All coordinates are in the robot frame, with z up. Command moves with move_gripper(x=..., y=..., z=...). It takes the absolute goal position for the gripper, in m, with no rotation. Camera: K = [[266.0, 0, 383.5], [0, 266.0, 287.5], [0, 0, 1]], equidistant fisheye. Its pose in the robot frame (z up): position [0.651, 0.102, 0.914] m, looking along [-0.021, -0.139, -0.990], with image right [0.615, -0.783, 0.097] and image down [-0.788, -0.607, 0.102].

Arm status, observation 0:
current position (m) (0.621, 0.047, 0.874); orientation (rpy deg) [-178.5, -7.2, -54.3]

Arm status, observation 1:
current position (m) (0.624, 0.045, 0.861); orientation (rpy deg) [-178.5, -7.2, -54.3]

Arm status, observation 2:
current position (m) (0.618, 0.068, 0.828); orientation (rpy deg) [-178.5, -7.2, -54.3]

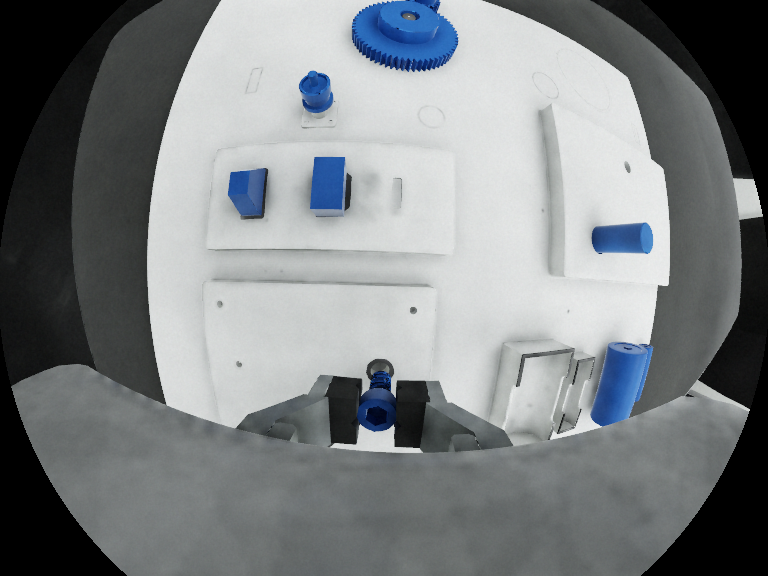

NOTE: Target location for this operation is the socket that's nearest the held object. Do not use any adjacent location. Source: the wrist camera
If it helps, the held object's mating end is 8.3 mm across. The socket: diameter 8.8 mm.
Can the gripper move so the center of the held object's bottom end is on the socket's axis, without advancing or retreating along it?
move_gripper(x=0.617, y=0.066, z=0.828)
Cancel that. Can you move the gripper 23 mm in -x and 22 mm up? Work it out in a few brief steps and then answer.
Now at (0.618, 0.068, 0.828)
Move by (-0.023, 0.000, 0.022)
x: 0.618 - 0.023 = 0.595
y: 0.068 + 0.000 = 0.068
z: 0.828 + 0.022 = 0.850
Answer: move_gripper(x=0.595, y=0.068, z=0.850)
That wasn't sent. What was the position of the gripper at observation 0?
(0.621, 0.047, 0.874)
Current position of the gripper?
(0.618, 0.068, 0.828)
